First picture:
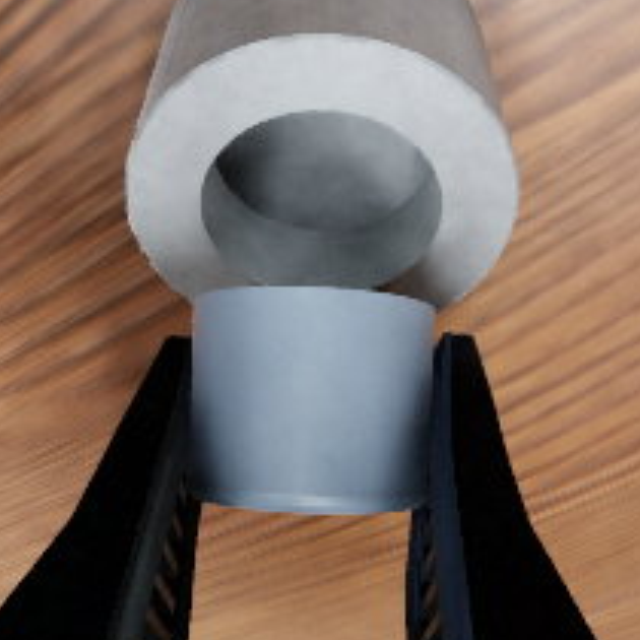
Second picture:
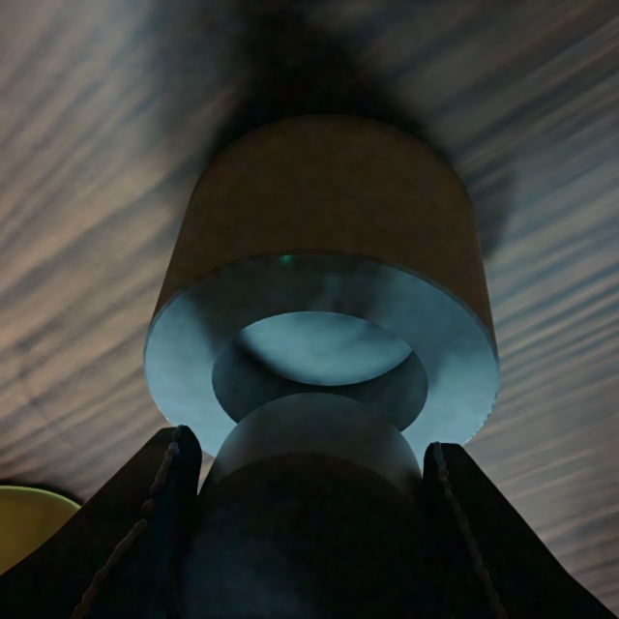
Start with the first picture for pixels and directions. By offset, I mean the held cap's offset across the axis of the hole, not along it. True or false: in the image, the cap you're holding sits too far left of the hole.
True
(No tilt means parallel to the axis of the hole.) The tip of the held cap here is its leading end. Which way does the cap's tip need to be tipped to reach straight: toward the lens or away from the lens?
Away from the lens, by 35°.
